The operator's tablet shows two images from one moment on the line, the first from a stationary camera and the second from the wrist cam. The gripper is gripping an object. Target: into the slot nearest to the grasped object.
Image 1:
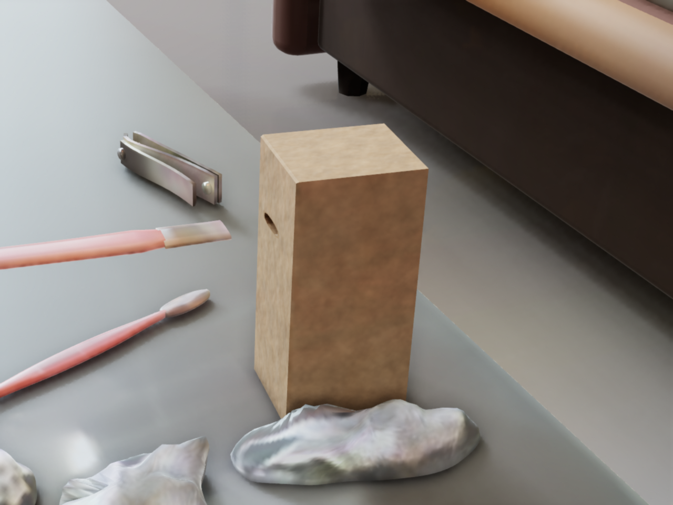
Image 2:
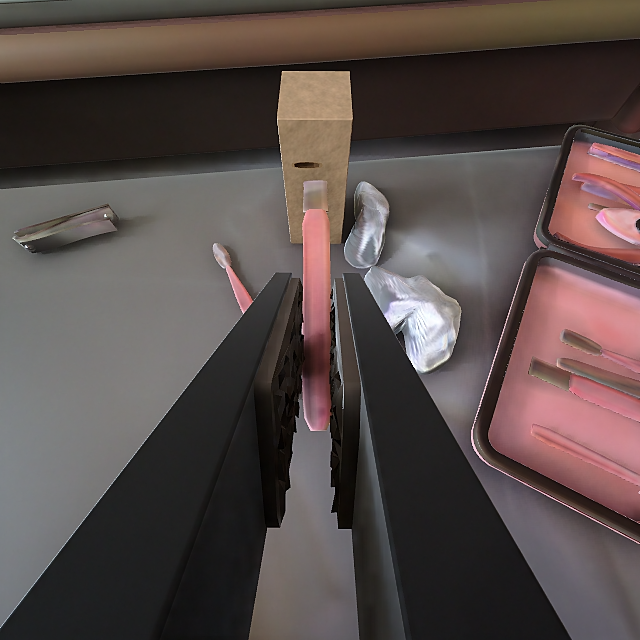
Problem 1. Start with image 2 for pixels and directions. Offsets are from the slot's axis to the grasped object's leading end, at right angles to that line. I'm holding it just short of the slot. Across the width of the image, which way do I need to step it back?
To the left.
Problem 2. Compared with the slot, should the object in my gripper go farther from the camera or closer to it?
It should go farther from the camera.
